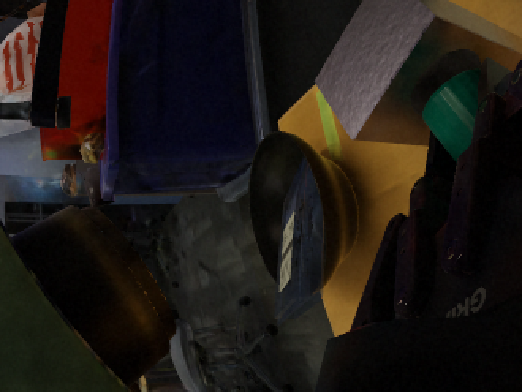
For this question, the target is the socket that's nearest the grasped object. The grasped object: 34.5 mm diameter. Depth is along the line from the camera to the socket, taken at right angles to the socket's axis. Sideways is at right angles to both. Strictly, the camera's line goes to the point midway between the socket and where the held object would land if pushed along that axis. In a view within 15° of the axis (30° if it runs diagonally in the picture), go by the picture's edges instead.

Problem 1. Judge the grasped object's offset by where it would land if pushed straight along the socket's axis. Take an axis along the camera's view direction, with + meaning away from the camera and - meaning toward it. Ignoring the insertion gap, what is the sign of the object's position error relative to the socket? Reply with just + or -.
+
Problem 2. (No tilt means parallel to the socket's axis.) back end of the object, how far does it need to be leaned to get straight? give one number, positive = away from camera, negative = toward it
-10°
